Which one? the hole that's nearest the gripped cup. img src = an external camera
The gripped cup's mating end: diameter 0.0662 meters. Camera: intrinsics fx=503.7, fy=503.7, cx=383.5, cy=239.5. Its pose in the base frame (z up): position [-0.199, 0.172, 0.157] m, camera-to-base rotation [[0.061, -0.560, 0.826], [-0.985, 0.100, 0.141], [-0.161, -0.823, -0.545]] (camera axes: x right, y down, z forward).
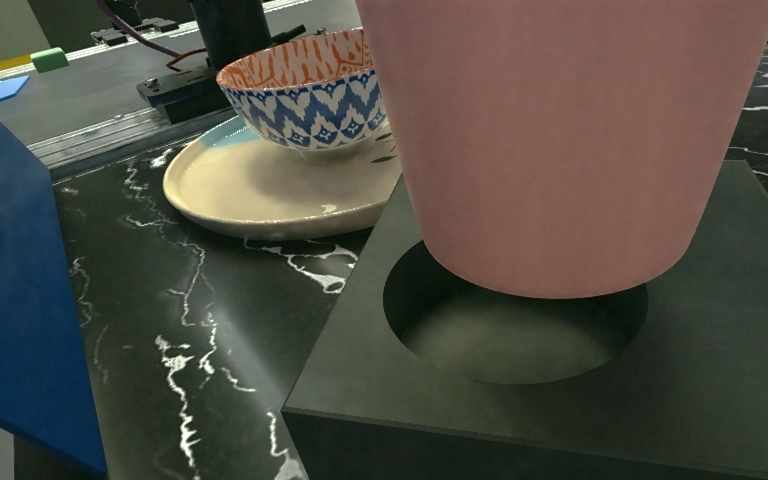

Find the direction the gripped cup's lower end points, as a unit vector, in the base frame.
[0.00, 0.00, -1.00]
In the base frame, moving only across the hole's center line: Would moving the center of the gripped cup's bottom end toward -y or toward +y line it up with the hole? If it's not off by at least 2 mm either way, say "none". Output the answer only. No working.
+y
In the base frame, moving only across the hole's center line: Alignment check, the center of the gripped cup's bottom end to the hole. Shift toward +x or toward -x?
+x
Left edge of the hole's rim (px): [385, 281]
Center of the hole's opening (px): [507, 283]
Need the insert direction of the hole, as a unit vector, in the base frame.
[0.00, 0.00, -1.00]
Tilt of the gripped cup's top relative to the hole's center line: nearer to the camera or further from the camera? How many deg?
0°
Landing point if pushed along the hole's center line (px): [545, 284]
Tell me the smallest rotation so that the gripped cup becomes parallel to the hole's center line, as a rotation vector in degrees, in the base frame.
[0, 0, 0]
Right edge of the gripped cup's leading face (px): [688, 215]
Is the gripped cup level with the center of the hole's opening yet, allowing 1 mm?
No
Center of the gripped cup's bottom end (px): [546, 218]
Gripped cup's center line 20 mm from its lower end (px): [547, 140]
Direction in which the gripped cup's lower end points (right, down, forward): [0.16, 0.82, 0.54]
